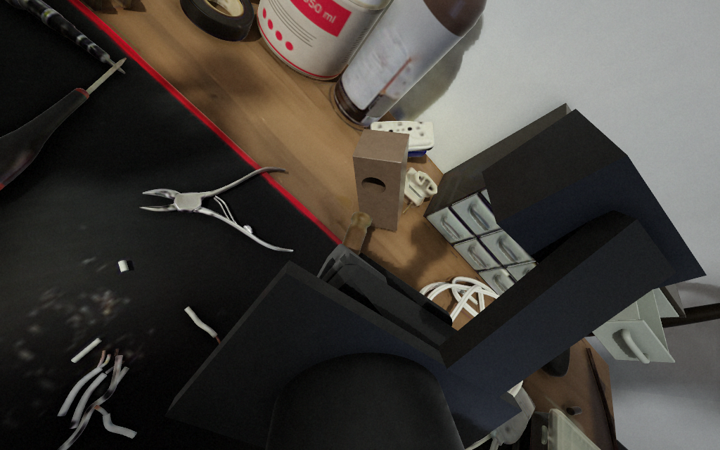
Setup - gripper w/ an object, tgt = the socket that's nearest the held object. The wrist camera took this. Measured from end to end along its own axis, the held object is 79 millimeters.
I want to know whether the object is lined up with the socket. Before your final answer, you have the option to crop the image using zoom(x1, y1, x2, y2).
zoom(300, 140, 430, 270)
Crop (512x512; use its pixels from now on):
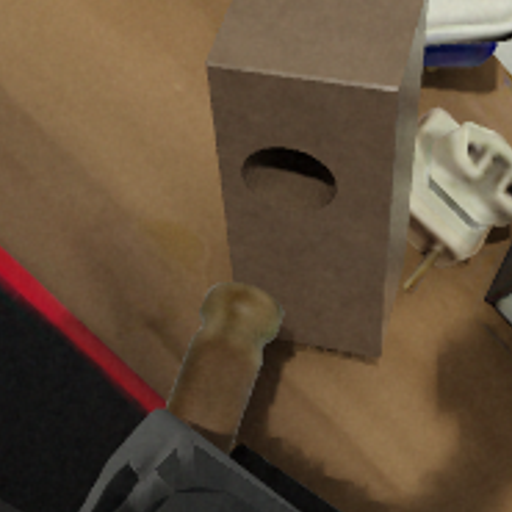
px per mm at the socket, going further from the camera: 3.2
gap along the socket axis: 34.0 mm
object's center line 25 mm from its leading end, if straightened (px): (208, 412)

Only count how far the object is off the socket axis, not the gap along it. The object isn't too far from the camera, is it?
No, it isn't.
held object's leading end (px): (246, 301)

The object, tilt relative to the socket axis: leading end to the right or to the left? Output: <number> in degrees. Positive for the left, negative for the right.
+0.1
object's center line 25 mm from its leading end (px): (208, 411)

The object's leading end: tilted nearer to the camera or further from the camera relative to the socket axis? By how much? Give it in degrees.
further, 0.8°

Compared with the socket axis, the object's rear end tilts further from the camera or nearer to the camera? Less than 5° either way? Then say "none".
none
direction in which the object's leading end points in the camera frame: [0.27, -0.80, 0.54]
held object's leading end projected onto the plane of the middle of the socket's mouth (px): (290, 172)
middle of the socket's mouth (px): (288, 180)
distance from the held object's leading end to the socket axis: 2.6 mm
